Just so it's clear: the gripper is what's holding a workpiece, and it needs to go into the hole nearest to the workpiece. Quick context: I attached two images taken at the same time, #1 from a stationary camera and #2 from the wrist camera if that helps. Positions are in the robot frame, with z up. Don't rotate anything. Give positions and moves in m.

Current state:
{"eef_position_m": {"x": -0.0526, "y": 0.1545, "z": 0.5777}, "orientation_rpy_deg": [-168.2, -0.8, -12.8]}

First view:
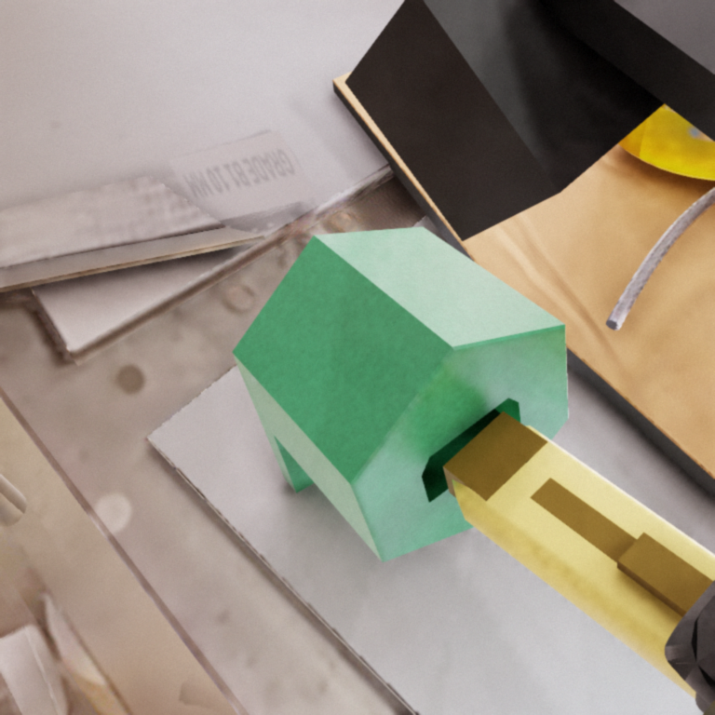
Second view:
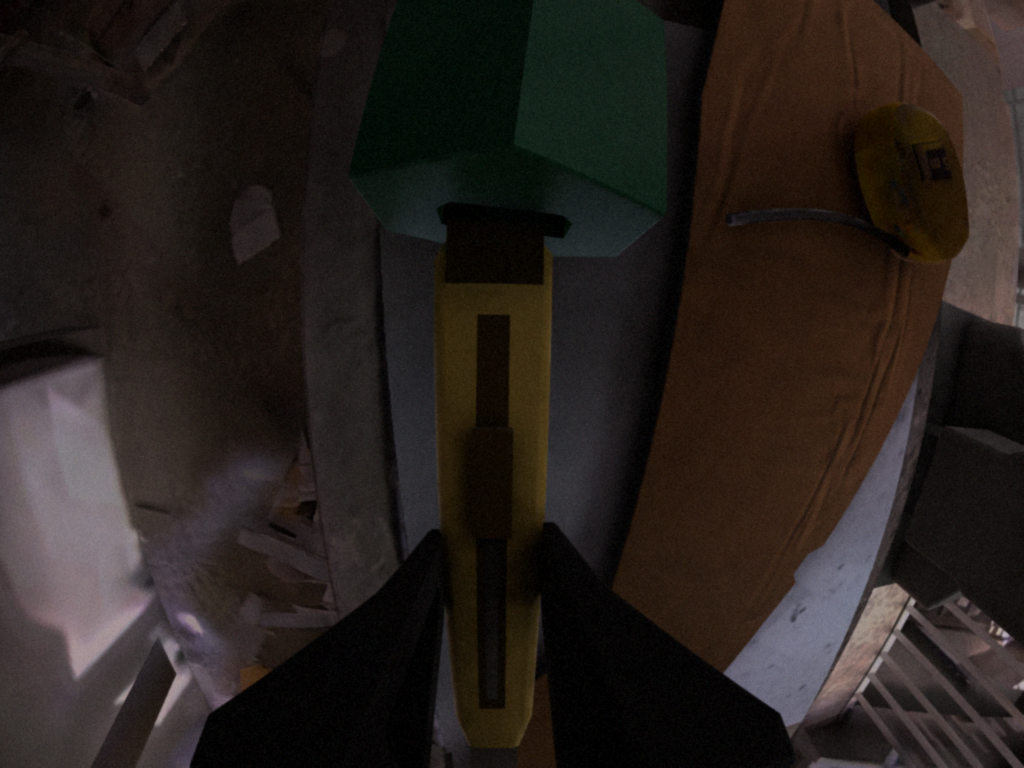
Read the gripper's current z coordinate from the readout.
0.5777
